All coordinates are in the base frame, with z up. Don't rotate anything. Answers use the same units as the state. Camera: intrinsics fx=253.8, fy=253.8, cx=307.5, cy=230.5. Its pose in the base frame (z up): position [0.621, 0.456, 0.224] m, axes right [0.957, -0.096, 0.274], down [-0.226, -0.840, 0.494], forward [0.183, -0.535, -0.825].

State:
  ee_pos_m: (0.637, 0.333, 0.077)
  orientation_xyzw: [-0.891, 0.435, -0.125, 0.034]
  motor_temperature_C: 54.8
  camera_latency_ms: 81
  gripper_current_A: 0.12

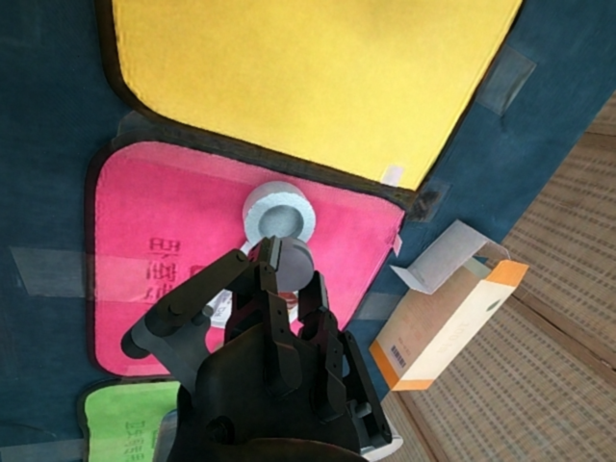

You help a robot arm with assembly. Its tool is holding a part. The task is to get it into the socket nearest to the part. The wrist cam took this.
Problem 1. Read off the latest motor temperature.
54.8 C
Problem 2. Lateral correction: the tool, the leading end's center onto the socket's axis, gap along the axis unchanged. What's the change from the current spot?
(0.003, 0.013, 0.000)
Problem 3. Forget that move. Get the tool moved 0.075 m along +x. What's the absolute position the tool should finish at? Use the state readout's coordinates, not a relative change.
(0.712, 0.333, 0.077)
